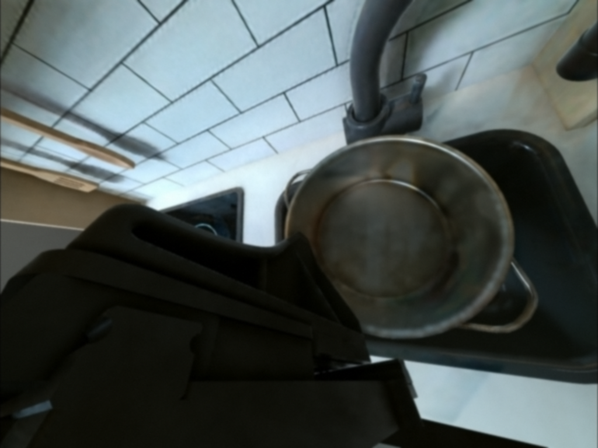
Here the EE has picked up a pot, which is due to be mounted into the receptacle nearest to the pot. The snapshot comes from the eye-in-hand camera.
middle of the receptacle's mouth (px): (388, 246)
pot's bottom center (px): (374, 237)
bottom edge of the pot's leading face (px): (380, 302)
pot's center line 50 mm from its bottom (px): (372, 227)
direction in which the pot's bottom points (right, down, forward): [0.41, 0.19, 0.89]
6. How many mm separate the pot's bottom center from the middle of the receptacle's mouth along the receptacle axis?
Can't tell exactly when looking along the axis: about 2 to 21 mm. A side view would help.
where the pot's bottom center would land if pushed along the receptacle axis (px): (374, 239)
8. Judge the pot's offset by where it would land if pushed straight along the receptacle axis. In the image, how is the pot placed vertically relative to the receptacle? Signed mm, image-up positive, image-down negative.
+7 mm
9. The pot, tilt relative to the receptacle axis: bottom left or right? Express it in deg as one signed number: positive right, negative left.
0
